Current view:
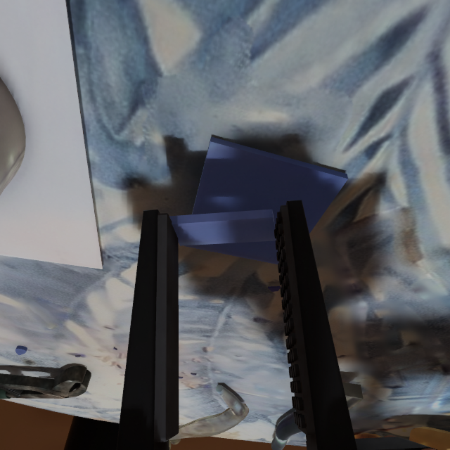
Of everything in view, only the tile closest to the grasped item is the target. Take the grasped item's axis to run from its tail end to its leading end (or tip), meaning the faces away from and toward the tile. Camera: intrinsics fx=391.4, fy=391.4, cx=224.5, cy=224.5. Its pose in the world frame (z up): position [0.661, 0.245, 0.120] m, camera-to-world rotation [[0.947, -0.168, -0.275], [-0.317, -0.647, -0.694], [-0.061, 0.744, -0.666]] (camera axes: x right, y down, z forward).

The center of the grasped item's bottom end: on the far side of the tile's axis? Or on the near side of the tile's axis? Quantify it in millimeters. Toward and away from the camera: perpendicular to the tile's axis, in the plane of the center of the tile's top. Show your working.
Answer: Leading end at (225, 225), tile at (257, 214)
Gap along the axis ≈ 25.1 mm
Pushed straight on, it lands at (229, 177)
Its miss has a component of 35.6 px to the near side
Scale that way ≈ 1.75 px/mm
Offset = 35.6 / 1.75 = 20.3 mm
So: Near side, 20.3 mm
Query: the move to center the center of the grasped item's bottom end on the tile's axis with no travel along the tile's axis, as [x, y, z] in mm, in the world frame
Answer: [5.0, -23.0, 0.0]
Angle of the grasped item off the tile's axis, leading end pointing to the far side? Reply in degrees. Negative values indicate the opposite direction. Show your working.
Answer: Leading end at (225, 225)
10 mm back along its center line: (227, 252)
If it were straight, that would be at (224, 247)
The difference has a component of 5.5 px to the far side
At about 1.84 px/mm, that's 5.5 / 1.84 = 3.0 mm
Its tail end leans asin(3.0 / 10) = 17° that way, so its leading end points to the near side
So: -17
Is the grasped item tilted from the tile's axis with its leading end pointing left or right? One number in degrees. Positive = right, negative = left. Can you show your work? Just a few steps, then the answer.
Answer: Leading end at (225, 225)
10 mm back along its center line: (227, 252)
If it were straight, that would be at (224, 247)
The difference has a component of 3.1 px right
At about 2.97 px/mm, that's 3.1 / 2.97 = 1.0 mm
Its tail end leans asin(1.0 / 10) = 6° that way, so its leading end points left
So: -6
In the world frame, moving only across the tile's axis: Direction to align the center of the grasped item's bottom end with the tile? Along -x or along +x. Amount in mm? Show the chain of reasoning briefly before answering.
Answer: Move right ≈ 11.9 mm, along [0.95, -0.31, 0.00]
Move to the far side ≈ 20.4 mm, along [-0.31, -0.95, 0.00]
x: 11.9 × 0.95 + 20.4 × -0.31 = 5.0 mm
So: +x, 5.0 mm
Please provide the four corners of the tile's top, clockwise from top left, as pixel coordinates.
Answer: (209, 141), (350, 174), (291, 267), (182, 246)
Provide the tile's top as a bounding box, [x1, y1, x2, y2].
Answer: [182, 141, 350, 267]
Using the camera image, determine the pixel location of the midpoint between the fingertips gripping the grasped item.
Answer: (224, 222)
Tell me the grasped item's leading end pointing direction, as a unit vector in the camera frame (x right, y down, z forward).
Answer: [-0.05, -0.91, 0.42]
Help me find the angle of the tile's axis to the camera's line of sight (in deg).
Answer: 47 deg
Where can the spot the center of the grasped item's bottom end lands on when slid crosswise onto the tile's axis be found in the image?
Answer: (256, 261)
